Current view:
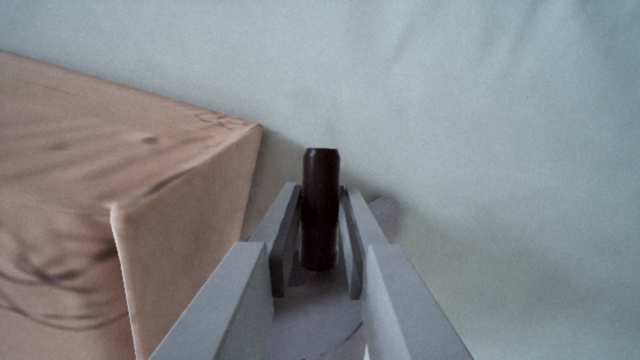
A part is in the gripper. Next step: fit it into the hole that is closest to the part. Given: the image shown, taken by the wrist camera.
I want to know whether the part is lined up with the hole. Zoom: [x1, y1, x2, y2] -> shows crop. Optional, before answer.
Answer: [220, 80, 440, 300]
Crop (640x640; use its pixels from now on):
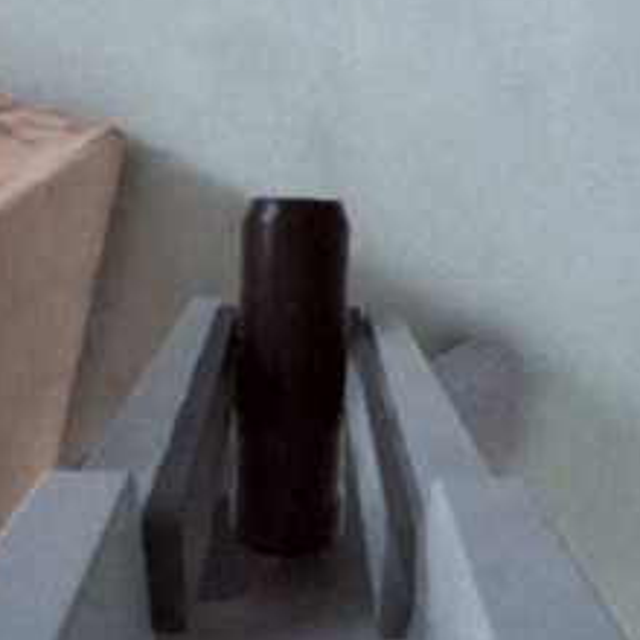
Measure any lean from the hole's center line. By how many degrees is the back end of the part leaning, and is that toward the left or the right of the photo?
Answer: 2.3°, toward the right.
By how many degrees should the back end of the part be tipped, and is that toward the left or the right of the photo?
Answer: 2.3°, toward the left.
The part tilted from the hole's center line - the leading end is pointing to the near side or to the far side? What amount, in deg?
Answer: near side, 12.2 degrees
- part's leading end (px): [286, 522]
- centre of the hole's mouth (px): [218, 543]
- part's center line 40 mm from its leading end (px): [294, 250]
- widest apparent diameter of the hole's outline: 137 px
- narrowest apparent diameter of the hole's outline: 105 px
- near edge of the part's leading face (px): [292, 558]
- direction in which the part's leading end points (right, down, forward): [-0.03, 0.98, 0.18]
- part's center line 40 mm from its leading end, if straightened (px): [288, 265]
